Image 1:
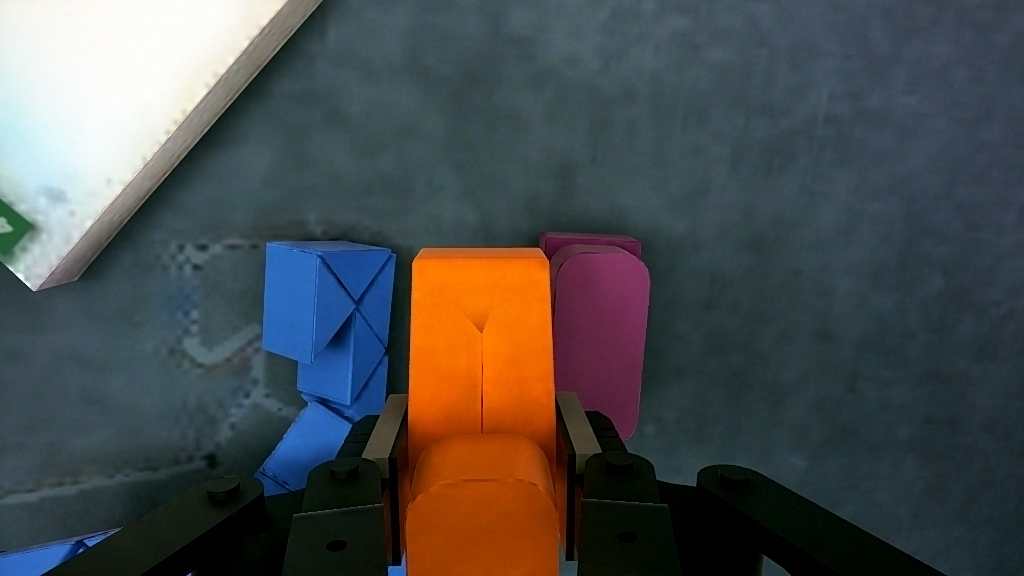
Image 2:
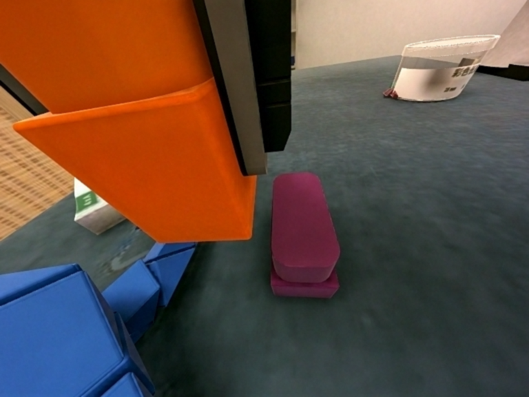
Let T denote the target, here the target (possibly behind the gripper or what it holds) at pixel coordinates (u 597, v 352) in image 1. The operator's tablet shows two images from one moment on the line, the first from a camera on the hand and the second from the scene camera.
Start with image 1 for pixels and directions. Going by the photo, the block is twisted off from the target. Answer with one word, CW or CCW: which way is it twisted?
CCW
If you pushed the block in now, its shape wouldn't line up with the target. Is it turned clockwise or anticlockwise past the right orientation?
It's turned anticlockwise past it.
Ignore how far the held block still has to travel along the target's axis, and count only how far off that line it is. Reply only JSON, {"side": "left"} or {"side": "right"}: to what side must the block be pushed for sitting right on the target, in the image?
{"side": "right"}
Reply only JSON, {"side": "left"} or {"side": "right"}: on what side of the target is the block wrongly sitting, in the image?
{"side": "left"}
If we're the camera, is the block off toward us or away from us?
toward us
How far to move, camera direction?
13.6 mm away from the camera.
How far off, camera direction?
13.6 mm too close to the camera.
